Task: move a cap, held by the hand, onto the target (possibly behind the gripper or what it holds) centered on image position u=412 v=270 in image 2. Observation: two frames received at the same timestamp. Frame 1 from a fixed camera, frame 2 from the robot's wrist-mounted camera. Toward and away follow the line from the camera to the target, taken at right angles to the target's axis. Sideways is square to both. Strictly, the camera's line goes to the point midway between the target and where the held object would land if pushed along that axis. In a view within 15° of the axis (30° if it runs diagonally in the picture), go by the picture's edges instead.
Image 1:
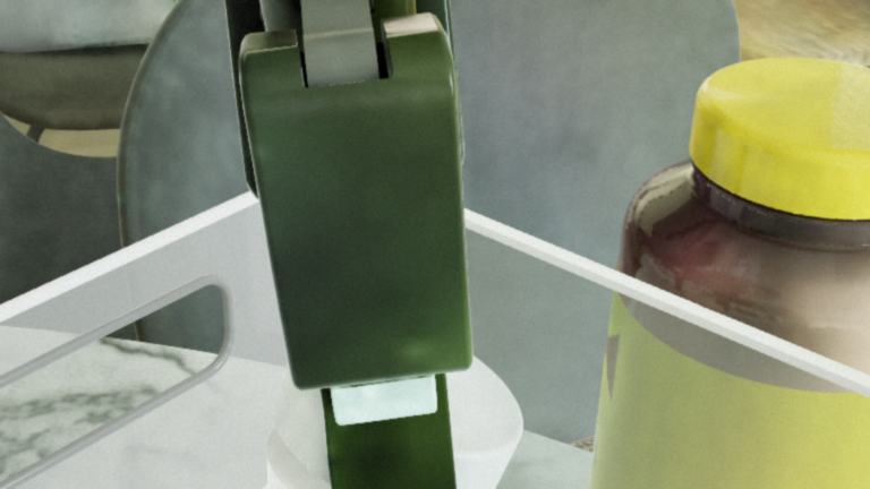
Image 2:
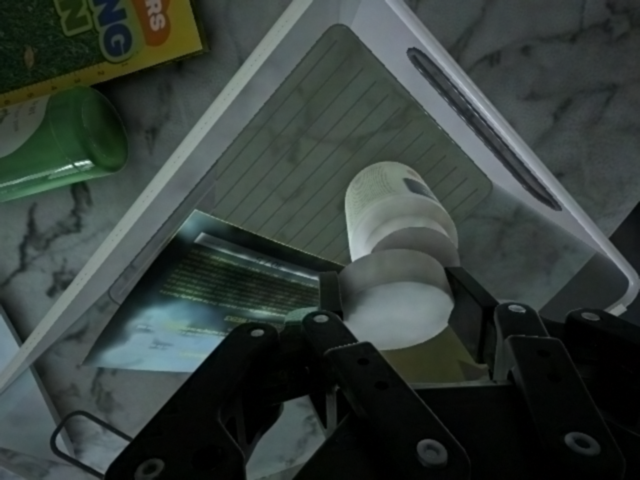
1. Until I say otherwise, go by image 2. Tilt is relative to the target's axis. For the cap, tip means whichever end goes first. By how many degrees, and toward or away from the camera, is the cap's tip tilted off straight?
20 degrees, toward the camera.

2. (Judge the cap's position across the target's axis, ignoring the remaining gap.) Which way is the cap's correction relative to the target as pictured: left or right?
Right

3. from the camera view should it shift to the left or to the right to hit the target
to the right

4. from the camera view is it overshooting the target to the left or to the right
to the left
